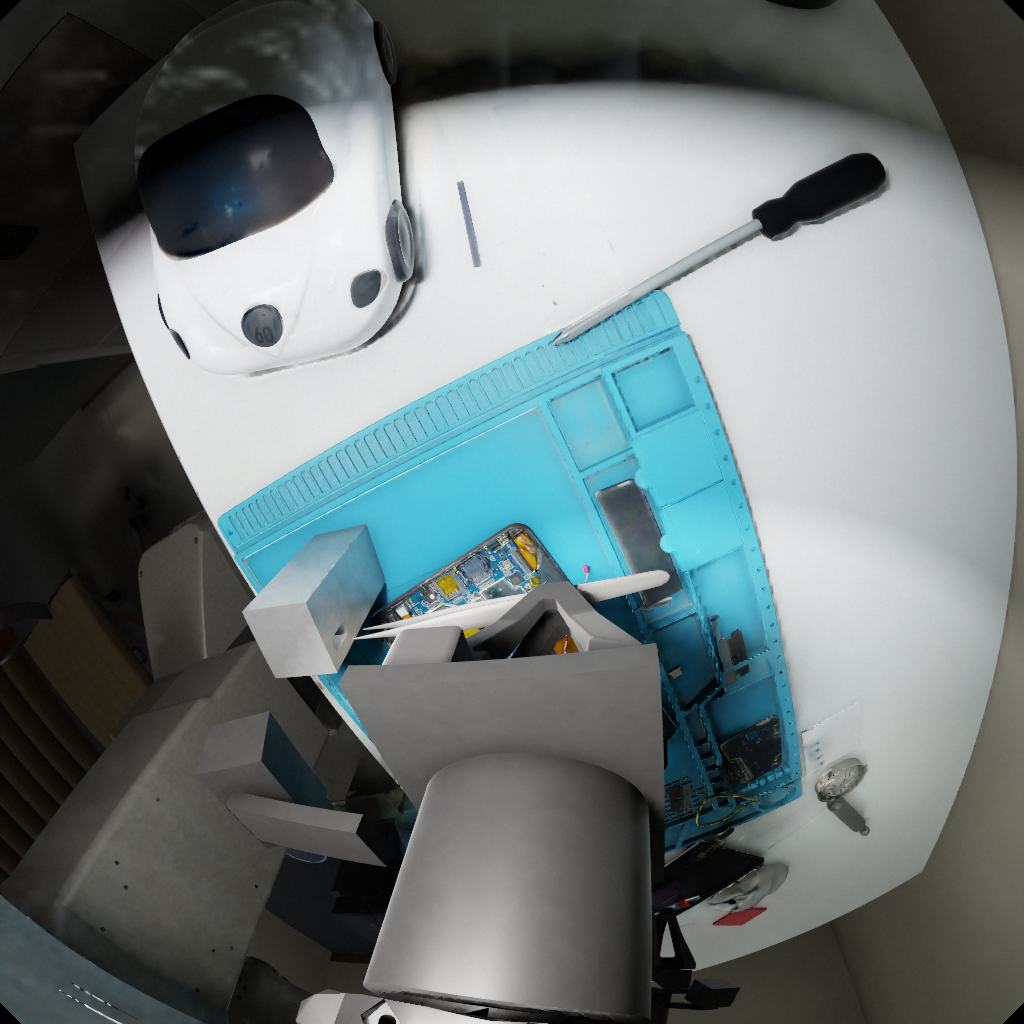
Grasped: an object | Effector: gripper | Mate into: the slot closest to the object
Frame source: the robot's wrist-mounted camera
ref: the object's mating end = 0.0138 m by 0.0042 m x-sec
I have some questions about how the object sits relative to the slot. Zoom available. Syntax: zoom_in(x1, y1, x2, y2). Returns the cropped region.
zoom_in(310, 540, 490, 720)
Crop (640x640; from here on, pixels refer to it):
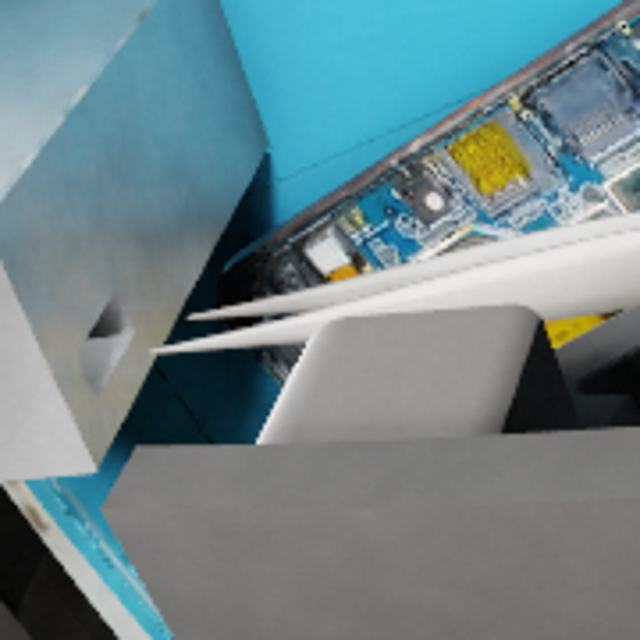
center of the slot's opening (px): (106, 342)
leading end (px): (169, 334)
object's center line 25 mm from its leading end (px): (356, 305)
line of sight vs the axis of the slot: 62°
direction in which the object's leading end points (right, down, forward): [-0.98, 0.21, 0.07]
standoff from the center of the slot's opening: 11.4 mm
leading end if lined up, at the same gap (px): (185, 332)
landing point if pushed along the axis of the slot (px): (90, 345)

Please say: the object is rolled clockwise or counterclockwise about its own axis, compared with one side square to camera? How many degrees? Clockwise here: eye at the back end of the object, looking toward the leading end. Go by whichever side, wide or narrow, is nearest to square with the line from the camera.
15° counterclockwise

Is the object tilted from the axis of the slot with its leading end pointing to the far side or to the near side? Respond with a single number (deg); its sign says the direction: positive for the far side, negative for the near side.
-1

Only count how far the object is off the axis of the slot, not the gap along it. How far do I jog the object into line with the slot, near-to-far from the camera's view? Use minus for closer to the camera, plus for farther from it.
+4.6 mm

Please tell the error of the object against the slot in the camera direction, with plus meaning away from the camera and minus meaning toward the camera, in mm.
-4.6 mm

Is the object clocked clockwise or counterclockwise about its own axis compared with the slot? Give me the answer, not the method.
clockwise

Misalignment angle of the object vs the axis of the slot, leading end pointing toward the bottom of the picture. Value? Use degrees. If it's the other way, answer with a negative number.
1

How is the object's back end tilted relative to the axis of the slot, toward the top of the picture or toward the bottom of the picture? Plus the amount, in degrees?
1° up
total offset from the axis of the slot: 4.6 mm
